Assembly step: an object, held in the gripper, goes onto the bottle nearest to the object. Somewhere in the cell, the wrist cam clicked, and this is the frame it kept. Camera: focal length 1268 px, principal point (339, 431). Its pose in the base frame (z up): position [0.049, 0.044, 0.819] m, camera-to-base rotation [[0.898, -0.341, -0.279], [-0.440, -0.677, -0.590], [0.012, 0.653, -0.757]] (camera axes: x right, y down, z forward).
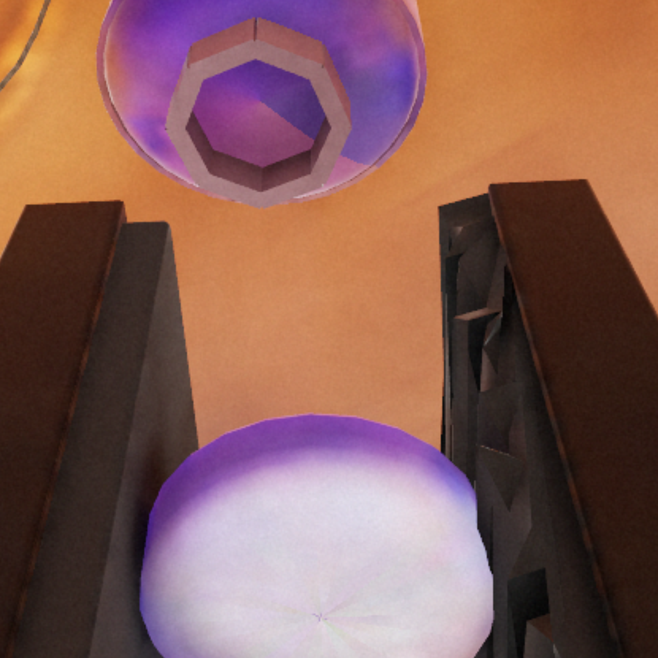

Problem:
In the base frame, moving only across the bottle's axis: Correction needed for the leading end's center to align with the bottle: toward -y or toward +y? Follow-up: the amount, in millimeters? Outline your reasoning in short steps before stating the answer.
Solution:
Move to the right ≈ -4.6 mm, along [0.87, -0.49, 0.00]
Move further from the camera ≈ -4.2 mm, along [-0.49, -0.87, 0.00]
y: -4.6 × -0.49 + -4.2 × -0.87 = 5.9 mm
So: 5.9 mm +y
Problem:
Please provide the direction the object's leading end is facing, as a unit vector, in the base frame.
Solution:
[-0.06, -0.09, -0.99]
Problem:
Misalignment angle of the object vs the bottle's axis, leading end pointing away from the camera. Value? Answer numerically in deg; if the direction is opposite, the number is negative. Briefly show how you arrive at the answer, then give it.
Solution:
If it were straight, the object would be seen about 45° from end-on
It's seen about 39° from end-on
Its back end leans 45 - 39 = 6° nearer to the camera, so its leading end points further from the camera
So: 6
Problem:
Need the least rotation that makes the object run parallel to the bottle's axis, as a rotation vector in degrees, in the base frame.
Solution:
[5, -3, 0]
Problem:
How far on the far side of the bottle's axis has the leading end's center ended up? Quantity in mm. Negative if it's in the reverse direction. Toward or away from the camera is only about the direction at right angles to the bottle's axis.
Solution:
4.2
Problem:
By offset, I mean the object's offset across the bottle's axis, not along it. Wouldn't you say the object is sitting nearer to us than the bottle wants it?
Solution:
No
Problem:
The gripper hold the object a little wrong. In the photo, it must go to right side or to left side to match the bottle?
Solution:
Left side
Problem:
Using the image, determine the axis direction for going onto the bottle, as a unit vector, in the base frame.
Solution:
[0.00, 0.00, -1.00]
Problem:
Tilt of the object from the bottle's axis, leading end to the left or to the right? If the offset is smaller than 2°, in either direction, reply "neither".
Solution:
neither
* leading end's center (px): (317, 527)
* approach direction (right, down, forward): [-0.01, -0.65, 0.76]
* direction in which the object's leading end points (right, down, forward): [-0.03, -0.57, 0.82]
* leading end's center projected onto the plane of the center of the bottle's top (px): (317, 181)
